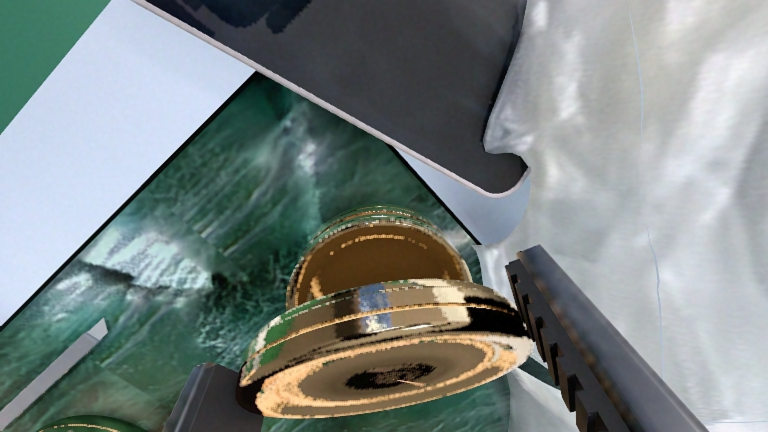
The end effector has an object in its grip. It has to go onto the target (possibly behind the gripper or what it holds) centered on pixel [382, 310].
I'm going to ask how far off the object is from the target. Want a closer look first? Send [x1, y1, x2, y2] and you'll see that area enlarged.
[120, 32, 520, 432]
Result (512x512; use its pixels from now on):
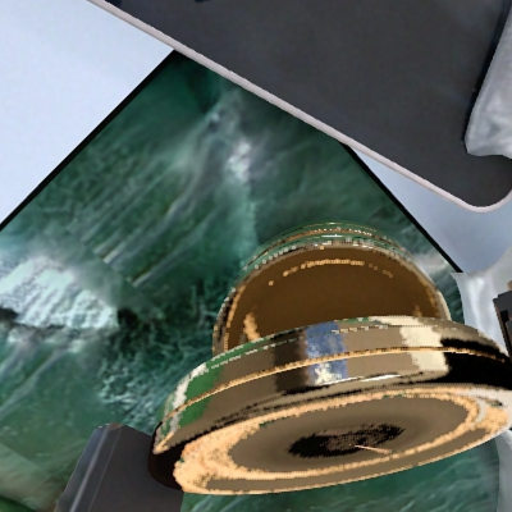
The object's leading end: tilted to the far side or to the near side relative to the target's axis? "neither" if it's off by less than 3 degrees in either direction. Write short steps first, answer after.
If it were straight, the object would be seen about 43° from end-on
It's seen about 73° from end-on
Its rear end leans 73 - 43 = 30° to the far side, so its leading end points to the near side
Answer: near side
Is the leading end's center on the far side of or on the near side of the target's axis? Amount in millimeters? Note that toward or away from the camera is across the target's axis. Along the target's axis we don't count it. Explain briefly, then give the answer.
Leading end at (340, 398), target at (335, 356)
Gap along the axis ≈ 24.9 mm
Pushed straight on, it lands at (334, 335)
Its miss has a component of 21.7 px to the near side
Scale that way ≈ 2.86 px/mm
Offset = 21.7 / 2.86 = 7.6 mm
Answer: 7.6 mm to the near side
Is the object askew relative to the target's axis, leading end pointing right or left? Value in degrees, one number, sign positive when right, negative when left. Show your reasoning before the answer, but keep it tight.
Leading end at (340, 398)
10 mm back along its center line: (348, 449)
If it were straight, that would be at (344, 437)
The difference has a component of 2.9 px right
At about 4.97 px/mm, that's 2.9 / 4.97 = 0.6 mm
Its rear end leans asin(0.6 / 10) = 3° that way, so its leading end points left
Answer: -3
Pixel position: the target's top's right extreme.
(455, 344)
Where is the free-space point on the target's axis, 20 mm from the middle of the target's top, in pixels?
(340, 408)
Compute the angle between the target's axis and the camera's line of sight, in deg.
37
